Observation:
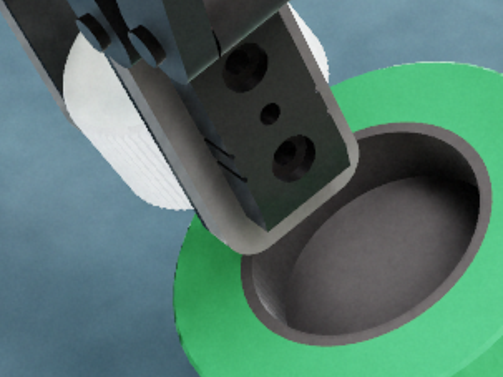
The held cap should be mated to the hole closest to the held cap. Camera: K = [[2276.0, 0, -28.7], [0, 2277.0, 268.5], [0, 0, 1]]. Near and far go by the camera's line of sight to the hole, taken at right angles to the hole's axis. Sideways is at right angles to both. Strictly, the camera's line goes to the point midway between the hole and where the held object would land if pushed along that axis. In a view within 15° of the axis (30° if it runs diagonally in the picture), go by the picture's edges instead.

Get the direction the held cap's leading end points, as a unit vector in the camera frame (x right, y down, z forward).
[0.57, 0.57, 0.60]
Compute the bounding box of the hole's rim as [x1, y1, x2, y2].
[252, 131, 479, 335]
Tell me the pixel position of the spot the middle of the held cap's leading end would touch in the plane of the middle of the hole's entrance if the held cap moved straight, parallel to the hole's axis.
(294, 206)
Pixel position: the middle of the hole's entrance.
(362, 231)
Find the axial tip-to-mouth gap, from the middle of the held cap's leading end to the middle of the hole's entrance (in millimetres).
21.9 mm
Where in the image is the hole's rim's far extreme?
(311, 164)
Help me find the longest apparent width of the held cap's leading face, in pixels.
238 px
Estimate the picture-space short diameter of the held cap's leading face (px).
145 px
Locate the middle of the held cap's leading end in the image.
(224, 115)
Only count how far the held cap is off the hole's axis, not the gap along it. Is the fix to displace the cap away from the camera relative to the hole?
No
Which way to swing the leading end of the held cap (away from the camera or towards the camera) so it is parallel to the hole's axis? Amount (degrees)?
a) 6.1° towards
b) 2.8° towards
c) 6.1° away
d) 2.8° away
d
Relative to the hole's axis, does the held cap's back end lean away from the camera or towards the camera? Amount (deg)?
Away, 2.8°
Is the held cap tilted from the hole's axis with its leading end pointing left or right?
Right
